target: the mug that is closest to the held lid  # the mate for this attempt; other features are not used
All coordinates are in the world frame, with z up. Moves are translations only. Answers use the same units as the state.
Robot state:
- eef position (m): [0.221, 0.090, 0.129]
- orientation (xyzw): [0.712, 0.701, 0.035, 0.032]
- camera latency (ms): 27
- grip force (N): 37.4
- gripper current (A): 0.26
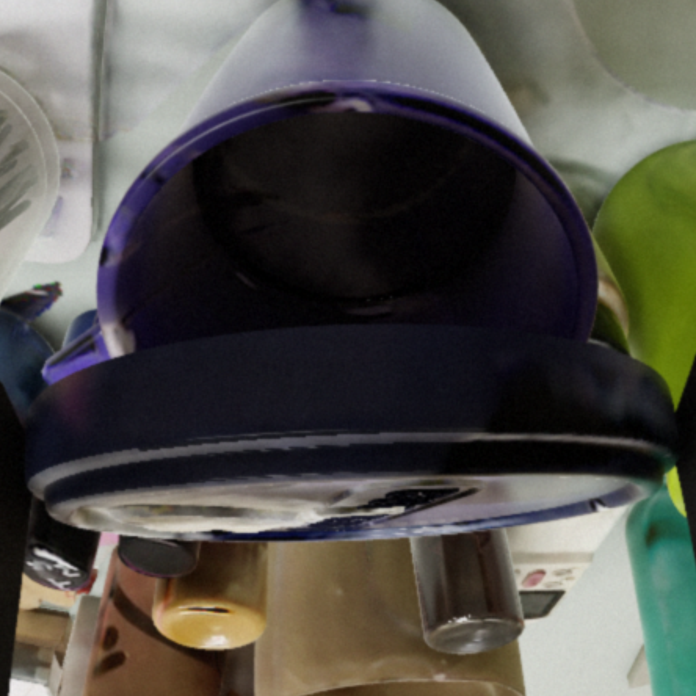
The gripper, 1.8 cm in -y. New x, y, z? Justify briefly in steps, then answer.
Now at [0.221, 0.090, 0.129]
Move by [0.000, -0.018, 0.000]
x: 0.221 + 0.000 = 0.221
y: 0.090 - 0.018 = 0.072
z: 0.129 + 0.000 = 0.129
Final answer: [0.221, 0.072, 0.129]
